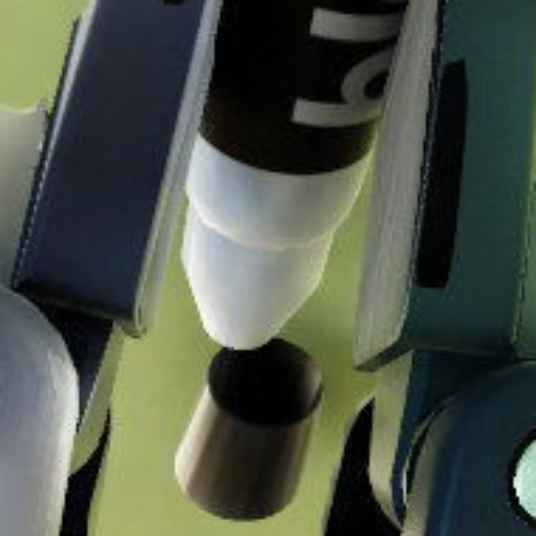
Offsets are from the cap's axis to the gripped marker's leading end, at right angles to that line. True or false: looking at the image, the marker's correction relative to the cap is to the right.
True

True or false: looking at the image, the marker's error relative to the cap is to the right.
False

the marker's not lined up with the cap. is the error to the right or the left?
to the left

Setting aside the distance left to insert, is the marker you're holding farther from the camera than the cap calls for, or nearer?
Nearer

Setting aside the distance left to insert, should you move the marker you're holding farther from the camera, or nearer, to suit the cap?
Farther

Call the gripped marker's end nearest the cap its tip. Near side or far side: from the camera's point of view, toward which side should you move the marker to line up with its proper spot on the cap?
Far side
